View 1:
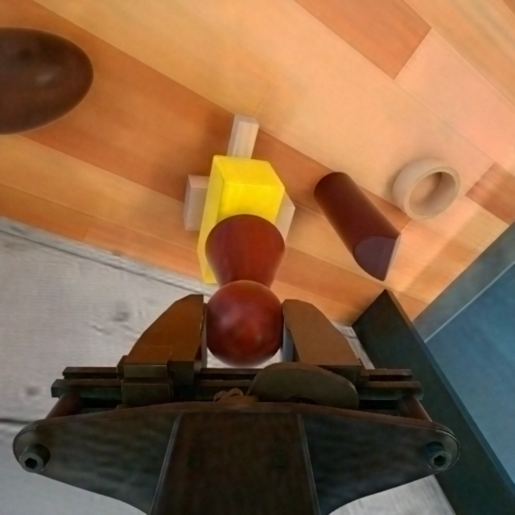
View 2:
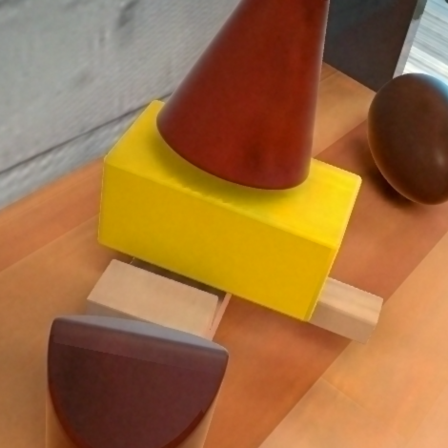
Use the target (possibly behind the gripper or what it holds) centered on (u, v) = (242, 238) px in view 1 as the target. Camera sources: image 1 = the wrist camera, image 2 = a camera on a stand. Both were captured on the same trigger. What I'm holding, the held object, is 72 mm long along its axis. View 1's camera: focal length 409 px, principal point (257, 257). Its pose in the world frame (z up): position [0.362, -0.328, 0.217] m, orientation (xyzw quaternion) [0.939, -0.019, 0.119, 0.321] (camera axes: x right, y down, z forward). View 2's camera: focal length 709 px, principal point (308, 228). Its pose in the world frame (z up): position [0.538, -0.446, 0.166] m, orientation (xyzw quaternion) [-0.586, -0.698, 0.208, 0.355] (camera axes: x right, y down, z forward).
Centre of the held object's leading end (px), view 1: (245, 249)
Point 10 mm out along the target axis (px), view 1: (246, 250)
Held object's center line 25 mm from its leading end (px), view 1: (244, 278)
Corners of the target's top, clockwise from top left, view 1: (224, 180), (286, 187), (257, 285), (203, 284)
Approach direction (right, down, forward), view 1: [-0.24, -0.60, 0.77]
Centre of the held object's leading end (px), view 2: (233, 147)
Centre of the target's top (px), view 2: (240, 166)
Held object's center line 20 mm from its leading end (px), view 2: (262, 72)
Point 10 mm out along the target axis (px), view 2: (248, 134)
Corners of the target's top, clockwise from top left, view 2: (153, 96), (364, 175), (340, 247), (101, 157)
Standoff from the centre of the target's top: 6 mm
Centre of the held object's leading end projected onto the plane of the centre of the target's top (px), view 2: (229, 164)
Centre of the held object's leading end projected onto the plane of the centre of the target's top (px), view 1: (242, 243)
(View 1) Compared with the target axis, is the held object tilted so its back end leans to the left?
Yes
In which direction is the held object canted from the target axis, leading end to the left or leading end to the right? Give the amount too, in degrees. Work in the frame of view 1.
Right, 10°
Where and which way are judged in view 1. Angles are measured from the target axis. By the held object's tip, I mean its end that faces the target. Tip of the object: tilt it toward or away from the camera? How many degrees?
Toward, 11°
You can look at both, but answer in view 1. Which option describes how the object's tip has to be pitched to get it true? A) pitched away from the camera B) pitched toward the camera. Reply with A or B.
B
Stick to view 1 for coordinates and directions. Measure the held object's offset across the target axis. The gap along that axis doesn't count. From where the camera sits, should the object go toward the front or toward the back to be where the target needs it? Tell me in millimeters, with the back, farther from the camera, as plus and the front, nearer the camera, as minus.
-3 mm
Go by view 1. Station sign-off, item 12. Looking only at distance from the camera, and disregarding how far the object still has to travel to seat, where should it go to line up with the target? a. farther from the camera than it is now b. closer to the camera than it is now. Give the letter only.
b
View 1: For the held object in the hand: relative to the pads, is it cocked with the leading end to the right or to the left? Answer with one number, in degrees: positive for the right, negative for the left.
-1
